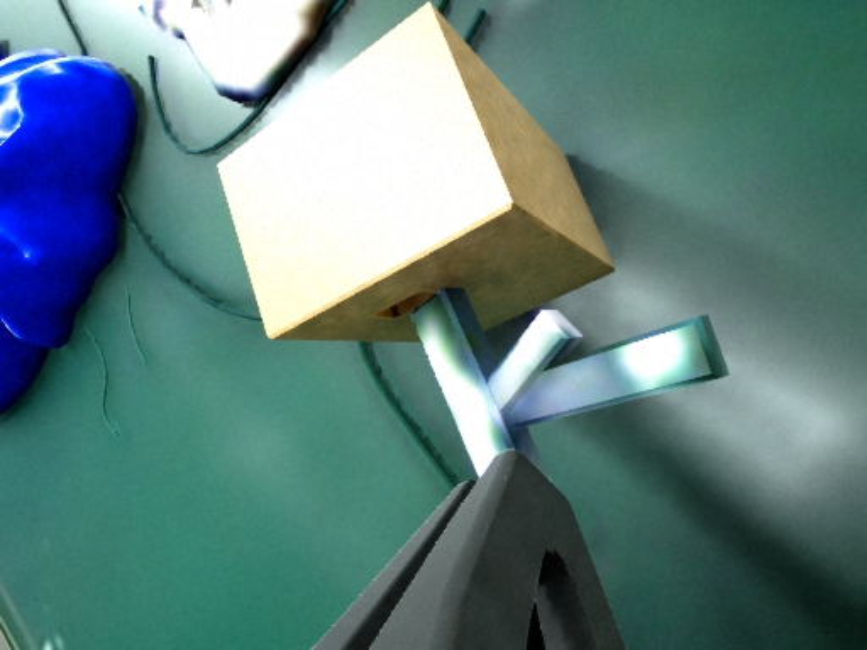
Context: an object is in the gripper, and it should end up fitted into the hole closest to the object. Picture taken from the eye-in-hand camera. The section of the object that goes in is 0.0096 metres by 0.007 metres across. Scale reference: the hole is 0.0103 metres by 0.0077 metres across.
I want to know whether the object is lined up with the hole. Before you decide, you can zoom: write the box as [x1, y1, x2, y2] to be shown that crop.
[330, 210, 630, 510]
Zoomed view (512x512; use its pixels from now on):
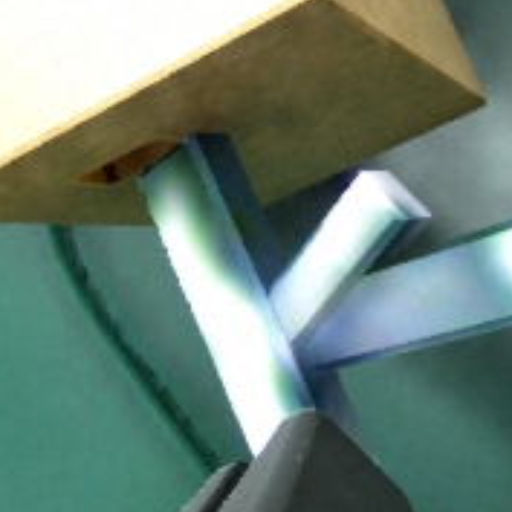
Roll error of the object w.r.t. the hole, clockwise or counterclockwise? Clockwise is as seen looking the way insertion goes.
Counterclockwise
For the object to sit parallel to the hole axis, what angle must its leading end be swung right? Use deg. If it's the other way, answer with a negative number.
1
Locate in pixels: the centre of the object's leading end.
[180, 152]
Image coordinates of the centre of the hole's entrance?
[132, 163]
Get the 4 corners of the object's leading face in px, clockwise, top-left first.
[128, 172], [188, 132], [232, 132], [173, 171]
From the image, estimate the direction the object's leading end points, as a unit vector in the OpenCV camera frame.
[-0.34, -0.91, 0.25]
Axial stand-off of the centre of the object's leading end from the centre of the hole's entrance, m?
0.0007 m
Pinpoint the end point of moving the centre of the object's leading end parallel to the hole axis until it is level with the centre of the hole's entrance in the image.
[178, 147]
